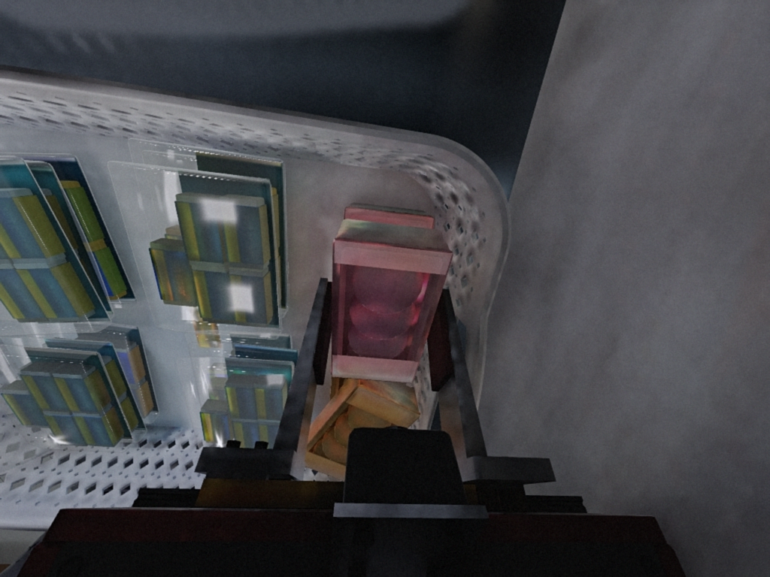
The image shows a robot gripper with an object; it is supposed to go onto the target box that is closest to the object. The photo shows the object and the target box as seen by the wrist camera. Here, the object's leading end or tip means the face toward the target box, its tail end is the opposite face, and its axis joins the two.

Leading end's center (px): (381, 298)
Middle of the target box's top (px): (380, 288)
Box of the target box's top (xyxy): [336, 205, 436, 351]
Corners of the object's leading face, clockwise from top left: (341, 218), (443, 230), (409, 354), (337, 347)
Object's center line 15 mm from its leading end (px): (381, 316)
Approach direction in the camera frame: [-0.02, -0.43, 0.90]
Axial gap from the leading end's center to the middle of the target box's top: 14.1 mm
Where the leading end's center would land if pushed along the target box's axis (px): (381, 287)
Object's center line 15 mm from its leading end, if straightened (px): (382, 312)
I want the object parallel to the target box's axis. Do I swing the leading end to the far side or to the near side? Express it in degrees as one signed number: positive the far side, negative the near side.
11.2
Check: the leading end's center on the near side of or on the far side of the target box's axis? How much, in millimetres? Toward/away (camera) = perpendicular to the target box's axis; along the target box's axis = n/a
0.2 mm to the near side
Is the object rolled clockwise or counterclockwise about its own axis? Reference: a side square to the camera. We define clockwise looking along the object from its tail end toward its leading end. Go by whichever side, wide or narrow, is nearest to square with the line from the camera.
Clockwise
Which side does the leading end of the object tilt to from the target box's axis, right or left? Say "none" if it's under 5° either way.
none
